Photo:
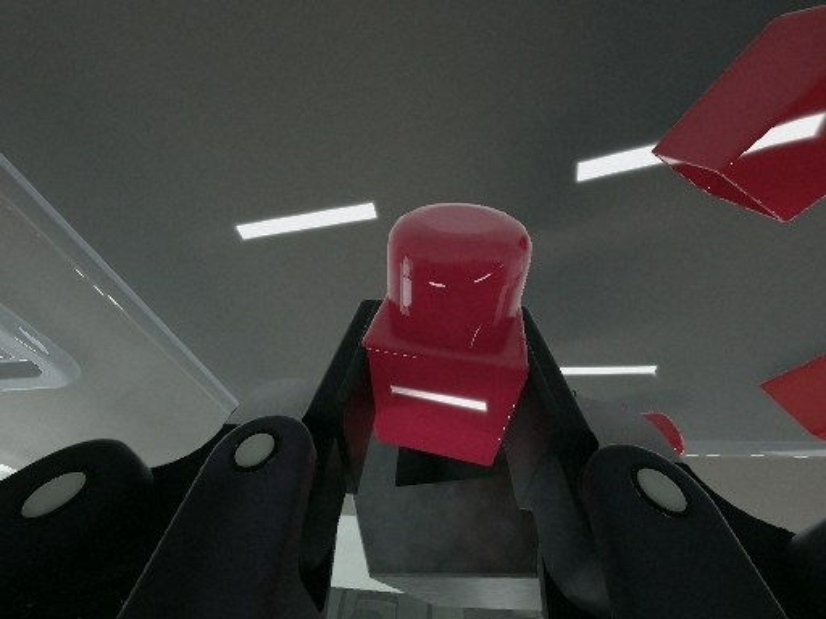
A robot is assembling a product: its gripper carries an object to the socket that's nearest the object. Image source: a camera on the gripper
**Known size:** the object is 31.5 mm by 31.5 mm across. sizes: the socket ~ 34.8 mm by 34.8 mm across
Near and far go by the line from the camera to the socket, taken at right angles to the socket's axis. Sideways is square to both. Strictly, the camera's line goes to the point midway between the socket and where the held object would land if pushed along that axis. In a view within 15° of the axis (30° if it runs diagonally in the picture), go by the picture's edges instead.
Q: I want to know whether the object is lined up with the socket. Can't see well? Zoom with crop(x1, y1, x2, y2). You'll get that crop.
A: crop(170, 130, 610, 570)
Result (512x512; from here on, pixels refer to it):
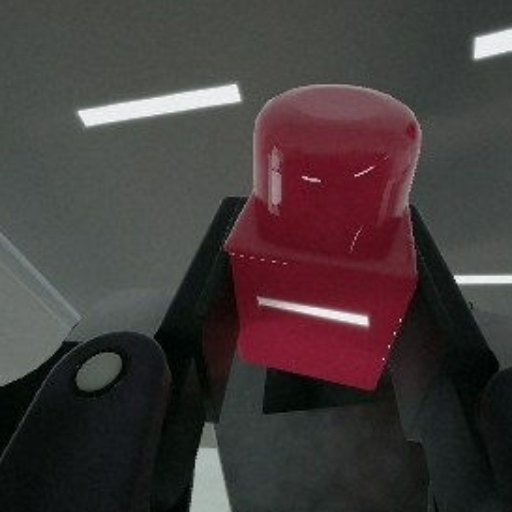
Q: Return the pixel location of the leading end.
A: (314, 315)
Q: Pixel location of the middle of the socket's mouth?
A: (316, 348)
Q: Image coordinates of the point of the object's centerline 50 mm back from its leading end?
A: (333, 143)
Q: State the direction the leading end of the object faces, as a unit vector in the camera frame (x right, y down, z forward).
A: [0.00, 0.79, 0.62]
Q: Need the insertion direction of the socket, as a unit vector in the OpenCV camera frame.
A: [0.41, 0.74, 0.53]
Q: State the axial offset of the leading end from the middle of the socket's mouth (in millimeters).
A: 22.3 mm
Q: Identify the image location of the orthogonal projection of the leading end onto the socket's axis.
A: (288, 308)
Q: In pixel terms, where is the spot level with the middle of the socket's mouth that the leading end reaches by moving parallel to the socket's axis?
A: (340, 356)
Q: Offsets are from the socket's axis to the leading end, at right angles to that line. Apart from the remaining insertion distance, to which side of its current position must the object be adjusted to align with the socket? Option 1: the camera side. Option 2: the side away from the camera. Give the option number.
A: 2
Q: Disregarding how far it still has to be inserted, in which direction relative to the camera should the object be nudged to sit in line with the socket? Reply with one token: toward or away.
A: away
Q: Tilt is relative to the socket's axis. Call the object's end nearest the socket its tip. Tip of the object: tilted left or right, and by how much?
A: Left by 21°
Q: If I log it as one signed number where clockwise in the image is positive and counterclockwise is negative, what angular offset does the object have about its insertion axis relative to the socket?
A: 9°
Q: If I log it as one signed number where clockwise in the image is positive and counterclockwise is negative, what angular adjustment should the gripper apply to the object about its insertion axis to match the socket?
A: -9°
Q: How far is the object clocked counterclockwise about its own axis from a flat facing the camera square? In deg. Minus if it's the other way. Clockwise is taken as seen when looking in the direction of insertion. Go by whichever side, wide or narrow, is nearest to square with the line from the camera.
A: -3
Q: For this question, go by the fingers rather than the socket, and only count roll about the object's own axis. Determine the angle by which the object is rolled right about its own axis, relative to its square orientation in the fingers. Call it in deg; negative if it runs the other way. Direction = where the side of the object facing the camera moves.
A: -8
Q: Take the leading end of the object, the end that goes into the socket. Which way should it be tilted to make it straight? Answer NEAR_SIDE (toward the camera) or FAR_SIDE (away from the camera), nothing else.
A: NEAR_SIDE
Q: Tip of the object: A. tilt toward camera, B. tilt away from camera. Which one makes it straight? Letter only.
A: A
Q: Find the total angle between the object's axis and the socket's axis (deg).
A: 25°
